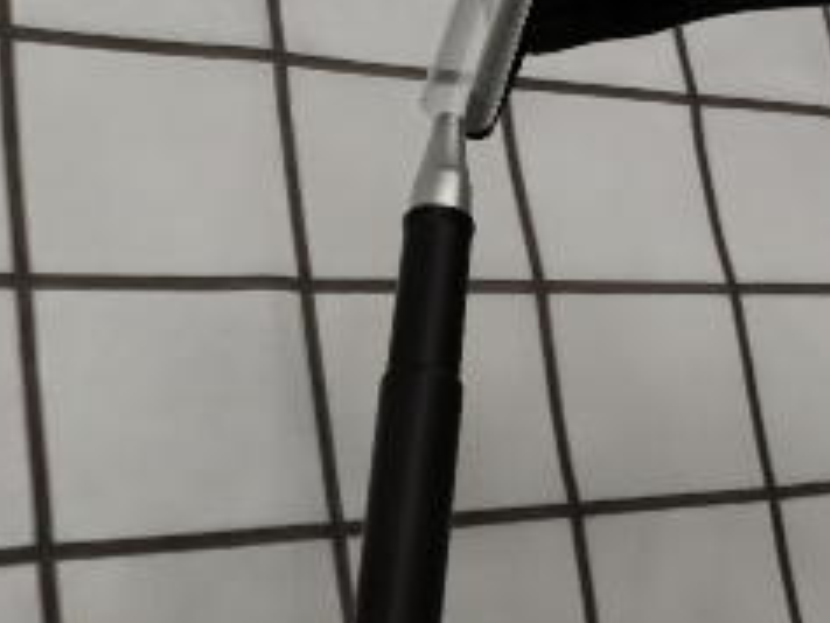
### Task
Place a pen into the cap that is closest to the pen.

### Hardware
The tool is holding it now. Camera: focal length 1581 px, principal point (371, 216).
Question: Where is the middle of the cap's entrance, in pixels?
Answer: (456, 109)
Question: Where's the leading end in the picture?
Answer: (449, 119)
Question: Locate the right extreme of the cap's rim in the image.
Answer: (490, 120)
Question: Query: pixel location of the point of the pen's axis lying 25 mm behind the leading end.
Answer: (431, 293)
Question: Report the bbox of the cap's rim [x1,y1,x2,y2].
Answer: [422, 86, 491, 131]
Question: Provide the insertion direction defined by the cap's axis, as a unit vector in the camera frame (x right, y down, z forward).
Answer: [0.28, -0.81, 0.51]
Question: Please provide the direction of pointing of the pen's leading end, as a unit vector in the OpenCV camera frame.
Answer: [0.11, -0.83, 0.54]
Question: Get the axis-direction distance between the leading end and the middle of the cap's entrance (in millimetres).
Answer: 4.1
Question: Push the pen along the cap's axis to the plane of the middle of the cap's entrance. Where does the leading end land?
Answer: (458, 93)
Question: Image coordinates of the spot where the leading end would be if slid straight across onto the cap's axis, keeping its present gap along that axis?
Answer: (448, 135)
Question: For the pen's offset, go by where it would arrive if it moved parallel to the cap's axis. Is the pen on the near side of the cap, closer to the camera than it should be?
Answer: Yes
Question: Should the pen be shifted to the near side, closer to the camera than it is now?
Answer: No
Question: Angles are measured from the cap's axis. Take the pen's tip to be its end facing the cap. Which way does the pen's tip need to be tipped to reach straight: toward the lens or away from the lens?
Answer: Toward the lens, by 3°.
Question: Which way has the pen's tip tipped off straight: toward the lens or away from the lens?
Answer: Away from the lens, by 3°.
